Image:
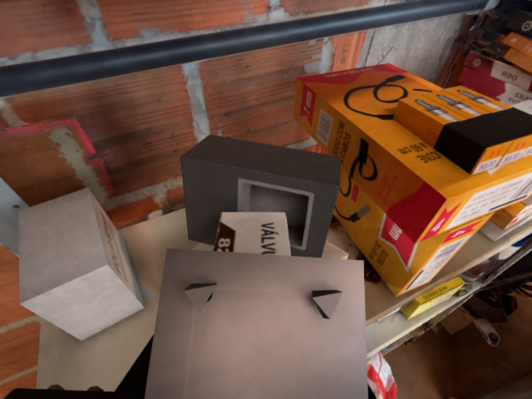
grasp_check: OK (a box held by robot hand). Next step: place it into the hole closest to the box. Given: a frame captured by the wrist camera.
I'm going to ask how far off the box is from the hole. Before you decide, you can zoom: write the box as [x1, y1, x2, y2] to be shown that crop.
[160, 140, 320, 300]
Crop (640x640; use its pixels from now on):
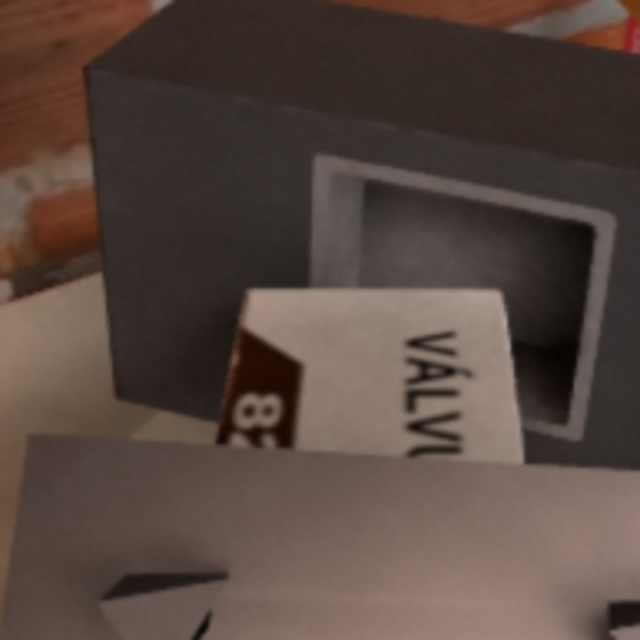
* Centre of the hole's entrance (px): (453, 304)
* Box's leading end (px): (382, 382)
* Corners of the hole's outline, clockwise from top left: (330, 170), (607, 224), (566, 426), (322, 371)
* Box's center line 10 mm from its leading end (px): (380, 428)
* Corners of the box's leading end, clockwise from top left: (245, 286), (513, 285), (503, 468), (264, 469)
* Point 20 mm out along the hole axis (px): (422, 383)
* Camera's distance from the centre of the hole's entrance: 16.9 cm
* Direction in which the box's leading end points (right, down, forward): [-0.01, -0.53, 0.85]
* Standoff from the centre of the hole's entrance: 16.0 mm
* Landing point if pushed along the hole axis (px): (409, 320)

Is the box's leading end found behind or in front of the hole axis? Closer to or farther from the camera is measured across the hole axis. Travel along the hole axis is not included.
Behind

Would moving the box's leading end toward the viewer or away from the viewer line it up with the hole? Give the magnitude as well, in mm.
6.3 mm toward

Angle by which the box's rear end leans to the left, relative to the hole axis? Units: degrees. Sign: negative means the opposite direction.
-13.7

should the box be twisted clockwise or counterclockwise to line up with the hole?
clockwise

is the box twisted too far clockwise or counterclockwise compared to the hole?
counterclockwise
